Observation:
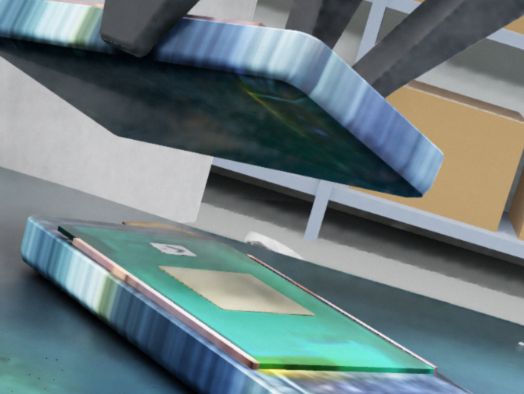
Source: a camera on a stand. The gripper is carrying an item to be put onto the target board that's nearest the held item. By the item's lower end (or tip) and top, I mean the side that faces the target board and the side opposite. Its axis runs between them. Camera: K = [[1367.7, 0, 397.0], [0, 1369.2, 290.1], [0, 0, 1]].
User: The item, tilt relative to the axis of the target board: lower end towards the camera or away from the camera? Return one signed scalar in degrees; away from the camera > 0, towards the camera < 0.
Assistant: -22

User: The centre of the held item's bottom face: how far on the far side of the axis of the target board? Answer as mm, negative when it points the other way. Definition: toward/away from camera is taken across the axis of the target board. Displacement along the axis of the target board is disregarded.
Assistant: 20.7

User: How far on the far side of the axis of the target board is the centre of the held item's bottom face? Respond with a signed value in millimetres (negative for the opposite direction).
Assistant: 20.7

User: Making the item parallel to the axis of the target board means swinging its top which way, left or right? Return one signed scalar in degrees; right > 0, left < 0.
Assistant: -9

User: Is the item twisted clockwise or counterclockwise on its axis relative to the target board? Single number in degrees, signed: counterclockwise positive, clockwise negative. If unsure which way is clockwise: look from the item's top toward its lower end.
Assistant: 5

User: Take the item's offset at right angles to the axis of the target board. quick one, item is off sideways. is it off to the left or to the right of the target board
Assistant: to the left

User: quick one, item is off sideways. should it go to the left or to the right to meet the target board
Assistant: to the right
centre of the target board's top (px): (237, 292)
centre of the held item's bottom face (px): (187, 118)
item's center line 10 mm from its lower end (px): (205, 80)
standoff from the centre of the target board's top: 31.8 mm
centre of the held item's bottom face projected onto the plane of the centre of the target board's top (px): (153, 246)
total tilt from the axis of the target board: 24 deg
